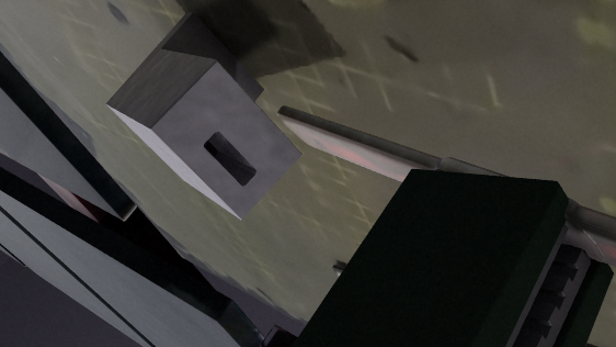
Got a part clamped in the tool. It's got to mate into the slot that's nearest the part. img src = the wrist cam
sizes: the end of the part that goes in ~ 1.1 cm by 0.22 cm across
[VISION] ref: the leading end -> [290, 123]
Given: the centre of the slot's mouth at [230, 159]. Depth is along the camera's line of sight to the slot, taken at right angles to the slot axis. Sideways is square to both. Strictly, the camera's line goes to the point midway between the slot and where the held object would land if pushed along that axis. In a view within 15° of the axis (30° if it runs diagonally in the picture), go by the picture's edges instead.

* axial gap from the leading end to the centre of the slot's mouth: 21.7 mm
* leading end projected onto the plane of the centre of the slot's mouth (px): [250, 110]
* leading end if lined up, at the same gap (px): [267, 177]

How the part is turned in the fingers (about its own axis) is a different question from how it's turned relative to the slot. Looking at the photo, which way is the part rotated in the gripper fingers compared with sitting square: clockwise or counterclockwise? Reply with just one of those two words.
counterclockwise

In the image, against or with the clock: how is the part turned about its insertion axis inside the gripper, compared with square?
against the clock

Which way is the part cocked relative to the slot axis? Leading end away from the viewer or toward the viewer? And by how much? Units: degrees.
9° toward

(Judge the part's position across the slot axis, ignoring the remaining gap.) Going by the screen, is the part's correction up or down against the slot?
The correction is down on the screen.

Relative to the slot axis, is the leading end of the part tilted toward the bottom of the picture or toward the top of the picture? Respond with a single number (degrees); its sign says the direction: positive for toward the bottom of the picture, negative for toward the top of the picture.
0

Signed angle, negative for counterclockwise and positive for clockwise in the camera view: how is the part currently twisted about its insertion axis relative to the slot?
-5°

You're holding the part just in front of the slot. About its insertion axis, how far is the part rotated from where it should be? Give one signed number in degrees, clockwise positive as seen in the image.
-5°
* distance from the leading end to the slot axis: 11.5 mm
